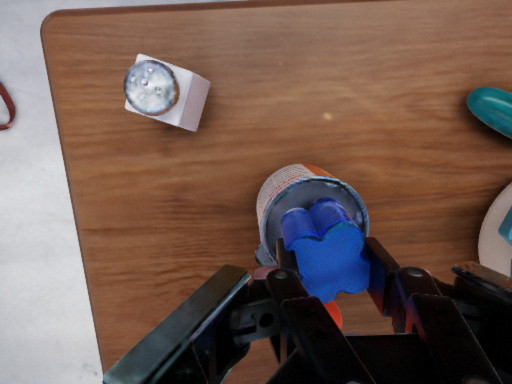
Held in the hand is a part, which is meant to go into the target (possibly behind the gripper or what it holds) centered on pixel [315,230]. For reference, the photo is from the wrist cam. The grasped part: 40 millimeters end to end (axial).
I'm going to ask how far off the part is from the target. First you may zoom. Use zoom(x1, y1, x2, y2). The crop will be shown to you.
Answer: zoom(190, 140, 370, 320)
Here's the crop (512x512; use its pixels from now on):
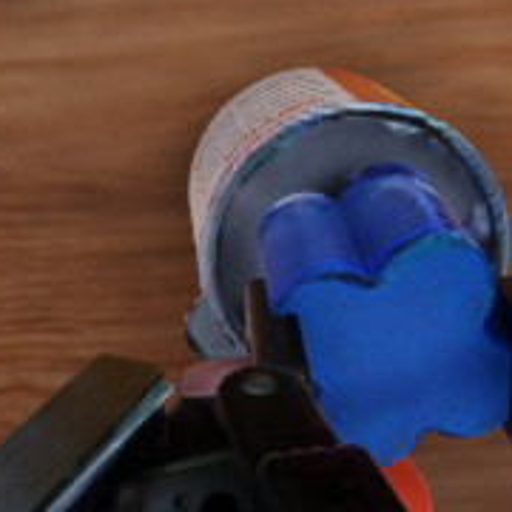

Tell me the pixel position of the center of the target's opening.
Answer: [355, 256]

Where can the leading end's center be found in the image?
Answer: [360, 261]

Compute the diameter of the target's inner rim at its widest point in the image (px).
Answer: 281

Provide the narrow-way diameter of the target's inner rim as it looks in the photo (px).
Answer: 261

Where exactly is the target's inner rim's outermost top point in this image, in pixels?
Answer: [361, 117]

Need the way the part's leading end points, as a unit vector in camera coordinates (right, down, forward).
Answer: [0.02, -0.27, 0.96]

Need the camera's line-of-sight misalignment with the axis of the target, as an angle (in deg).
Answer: 23

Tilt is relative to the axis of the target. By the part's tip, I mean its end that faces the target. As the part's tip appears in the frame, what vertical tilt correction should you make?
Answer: Tip tilted down

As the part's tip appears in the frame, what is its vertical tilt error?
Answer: Tip tilted up

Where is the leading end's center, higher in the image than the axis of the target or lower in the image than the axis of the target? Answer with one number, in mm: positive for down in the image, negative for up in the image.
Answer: -0.4

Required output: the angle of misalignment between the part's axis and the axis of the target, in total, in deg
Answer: 5
